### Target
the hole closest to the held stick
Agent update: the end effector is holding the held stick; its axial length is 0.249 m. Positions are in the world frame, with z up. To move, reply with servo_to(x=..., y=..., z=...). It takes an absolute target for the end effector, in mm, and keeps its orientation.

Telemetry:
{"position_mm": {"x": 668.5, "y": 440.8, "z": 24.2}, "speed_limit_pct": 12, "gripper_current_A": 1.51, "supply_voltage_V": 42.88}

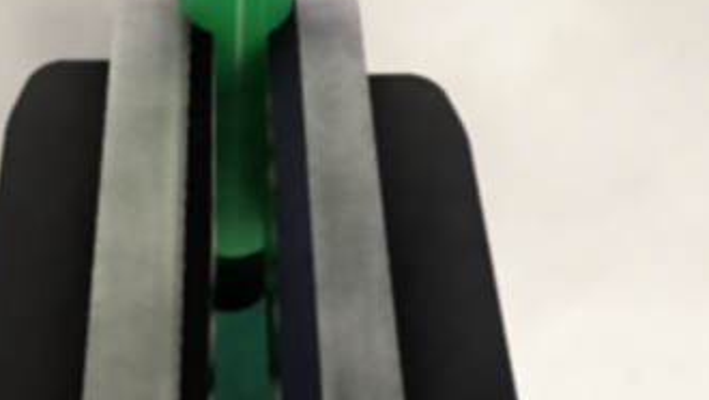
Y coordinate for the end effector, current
440.8
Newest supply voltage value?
42.88 V
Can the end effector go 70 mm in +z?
servo_to(x=668.5, y=440.8, z=94.2)
